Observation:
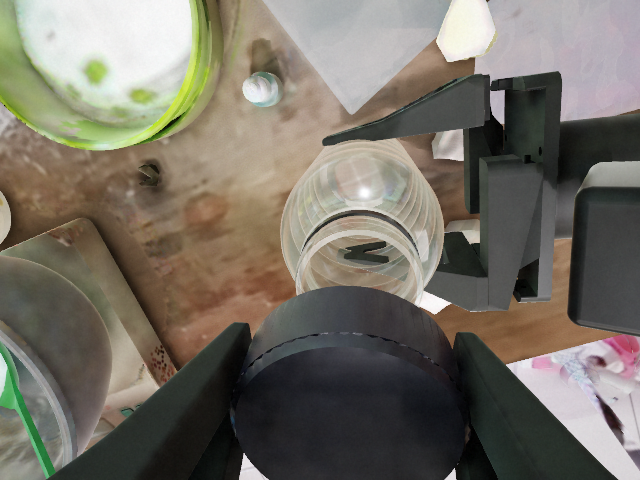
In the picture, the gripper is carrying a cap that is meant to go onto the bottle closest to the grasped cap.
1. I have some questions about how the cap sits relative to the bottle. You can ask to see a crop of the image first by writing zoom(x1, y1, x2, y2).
zoom(110, 90, 480, 460)
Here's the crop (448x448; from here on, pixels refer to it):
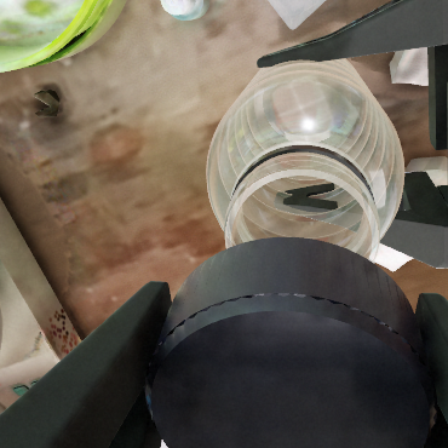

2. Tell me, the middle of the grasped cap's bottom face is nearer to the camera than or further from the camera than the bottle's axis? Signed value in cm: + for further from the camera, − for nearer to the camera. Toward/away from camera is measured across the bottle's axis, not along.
-0.37

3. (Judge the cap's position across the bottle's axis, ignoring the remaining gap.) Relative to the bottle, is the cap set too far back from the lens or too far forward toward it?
Too far forward toward the lens, 3.7 mm.

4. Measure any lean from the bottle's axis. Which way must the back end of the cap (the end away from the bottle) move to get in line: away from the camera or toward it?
Toward it

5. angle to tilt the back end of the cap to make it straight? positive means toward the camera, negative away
+6°

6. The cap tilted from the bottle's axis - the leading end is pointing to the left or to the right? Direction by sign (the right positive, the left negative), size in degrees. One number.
0

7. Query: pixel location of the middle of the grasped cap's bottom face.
x=290, y=342

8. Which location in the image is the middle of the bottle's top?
x=300, y=242

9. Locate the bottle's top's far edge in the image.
x=298, y=308

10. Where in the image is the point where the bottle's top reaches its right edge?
x=379, y=246

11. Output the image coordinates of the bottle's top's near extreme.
x=304, y=168

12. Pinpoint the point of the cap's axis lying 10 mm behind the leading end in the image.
x=287, y=395

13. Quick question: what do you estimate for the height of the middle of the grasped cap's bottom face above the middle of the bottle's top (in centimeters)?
4.28

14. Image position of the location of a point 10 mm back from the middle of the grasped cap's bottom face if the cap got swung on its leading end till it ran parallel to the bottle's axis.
x=287, y=389

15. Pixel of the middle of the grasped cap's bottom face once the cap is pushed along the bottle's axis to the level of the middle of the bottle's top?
x=296, y=227

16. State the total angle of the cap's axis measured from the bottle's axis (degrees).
6
